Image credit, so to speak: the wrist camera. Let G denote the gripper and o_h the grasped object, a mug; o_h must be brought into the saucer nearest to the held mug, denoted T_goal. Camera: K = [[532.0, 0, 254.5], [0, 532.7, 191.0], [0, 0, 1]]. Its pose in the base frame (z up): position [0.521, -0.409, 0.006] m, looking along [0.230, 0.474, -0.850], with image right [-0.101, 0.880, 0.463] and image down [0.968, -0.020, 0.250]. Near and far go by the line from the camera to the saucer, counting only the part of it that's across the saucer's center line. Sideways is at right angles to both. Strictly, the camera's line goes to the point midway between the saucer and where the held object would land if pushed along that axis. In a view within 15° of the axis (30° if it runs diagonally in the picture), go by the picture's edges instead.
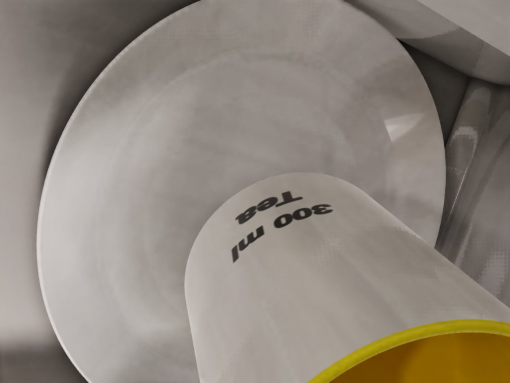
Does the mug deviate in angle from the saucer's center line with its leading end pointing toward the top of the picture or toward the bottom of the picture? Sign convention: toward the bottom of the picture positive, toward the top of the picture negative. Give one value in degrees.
-12
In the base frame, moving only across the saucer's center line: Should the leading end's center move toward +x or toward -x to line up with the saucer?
-x
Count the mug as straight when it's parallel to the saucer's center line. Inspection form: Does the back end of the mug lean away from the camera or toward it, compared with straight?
The back end leans 9° toward the camera.
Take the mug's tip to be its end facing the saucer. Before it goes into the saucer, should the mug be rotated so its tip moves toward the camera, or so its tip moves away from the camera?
It should be rotated so its tip moves toward the camera.
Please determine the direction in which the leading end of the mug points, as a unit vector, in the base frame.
[-0.09, 0.25, -0.96]
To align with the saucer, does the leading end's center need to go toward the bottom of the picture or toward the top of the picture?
Up
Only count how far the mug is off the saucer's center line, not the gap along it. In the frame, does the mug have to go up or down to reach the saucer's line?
It has to go up in the frame.
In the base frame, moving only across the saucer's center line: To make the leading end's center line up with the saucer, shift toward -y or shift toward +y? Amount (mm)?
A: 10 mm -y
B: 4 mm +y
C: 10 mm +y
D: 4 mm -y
C
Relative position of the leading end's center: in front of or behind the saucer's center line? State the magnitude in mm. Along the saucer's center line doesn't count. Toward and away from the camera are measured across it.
In front, 3 mm
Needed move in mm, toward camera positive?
-3 mm
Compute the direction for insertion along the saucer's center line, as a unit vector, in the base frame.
[0.00, 0.00, -1.00]
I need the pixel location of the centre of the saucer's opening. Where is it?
(280, 227)
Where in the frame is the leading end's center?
(292, 273)
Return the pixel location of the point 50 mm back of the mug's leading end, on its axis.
(341, 357)
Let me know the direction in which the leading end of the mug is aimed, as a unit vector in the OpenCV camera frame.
[-0.22, -0.34, 0.92]
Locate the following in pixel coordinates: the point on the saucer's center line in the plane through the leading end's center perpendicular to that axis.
(316, 249)
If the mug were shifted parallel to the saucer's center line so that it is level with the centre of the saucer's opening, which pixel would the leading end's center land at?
(258, 249)
